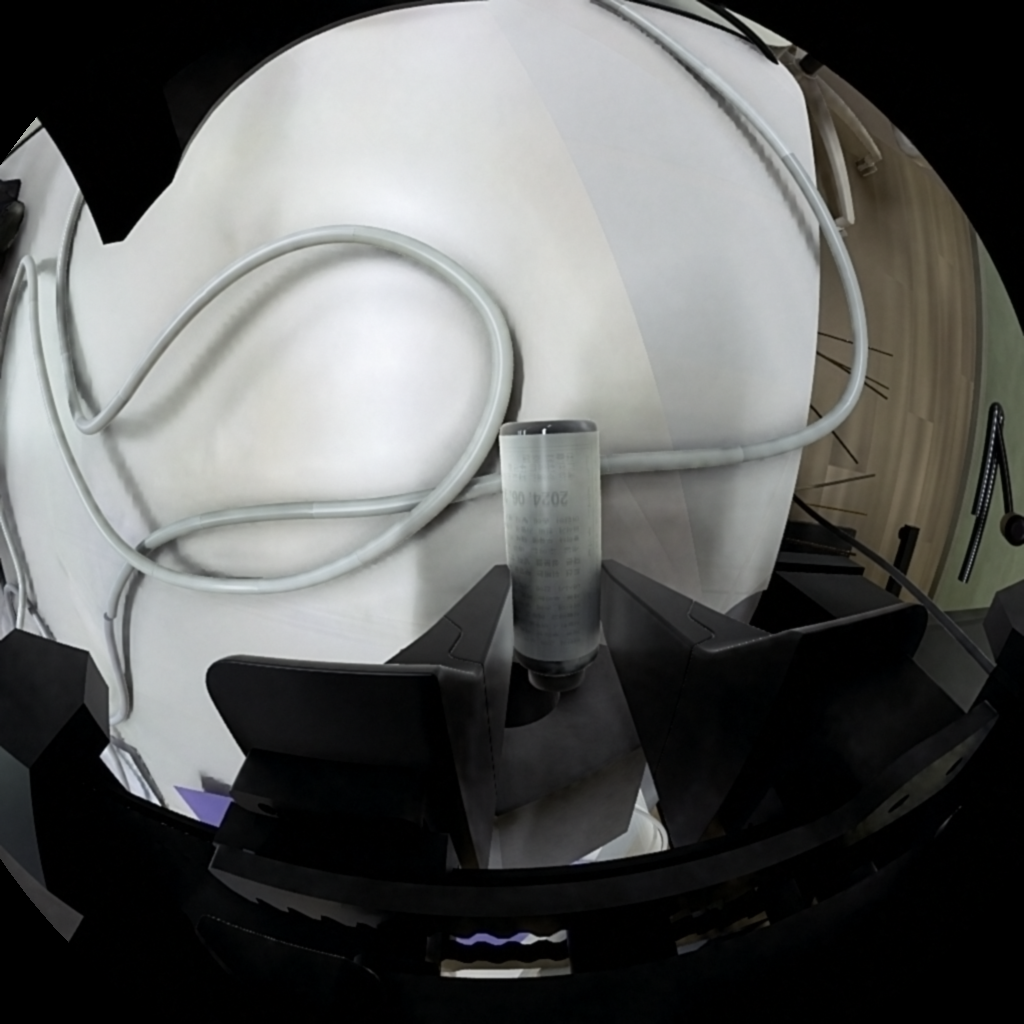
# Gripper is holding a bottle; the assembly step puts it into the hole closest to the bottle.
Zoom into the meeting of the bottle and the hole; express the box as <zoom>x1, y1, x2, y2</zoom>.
<zoom>230, 320, 740, 830</zoom>
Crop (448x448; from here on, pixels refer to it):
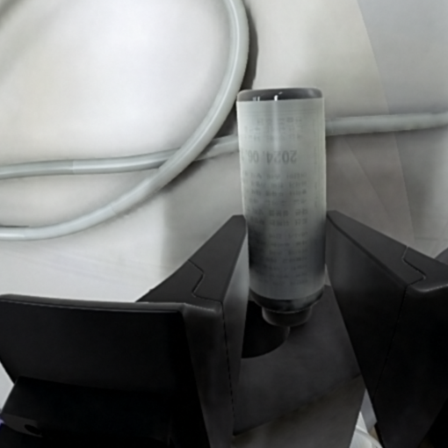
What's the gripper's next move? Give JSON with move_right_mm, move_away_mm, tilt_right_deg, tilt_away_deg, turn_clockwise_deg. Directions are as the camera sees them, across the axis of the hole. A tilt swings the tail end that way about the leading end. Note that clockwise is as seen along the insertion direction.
{"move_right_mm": -14.1, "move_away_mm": -4.5, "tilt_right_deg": 2, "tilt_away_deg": -3, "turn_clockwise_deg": 0}
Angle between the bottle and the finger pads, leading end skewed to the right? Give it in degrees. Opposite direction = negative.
1
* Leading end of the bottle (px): (287, 312)
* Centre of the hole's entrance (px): (242, 326)
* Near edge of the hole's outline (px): (240, 358)
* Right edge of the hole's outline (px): (289, 326)
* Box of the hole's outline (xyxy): [196, 300, 289, 358]
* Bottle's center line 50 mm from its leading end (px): (282, 160)
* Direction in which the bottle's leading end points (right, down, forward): [0.06, 0.98, 0.20]
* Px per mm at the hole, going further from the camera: 2.0
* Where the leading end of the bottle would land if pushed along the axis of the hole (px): (286, 317)
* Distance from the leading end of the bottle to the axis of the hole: 14.8 mm
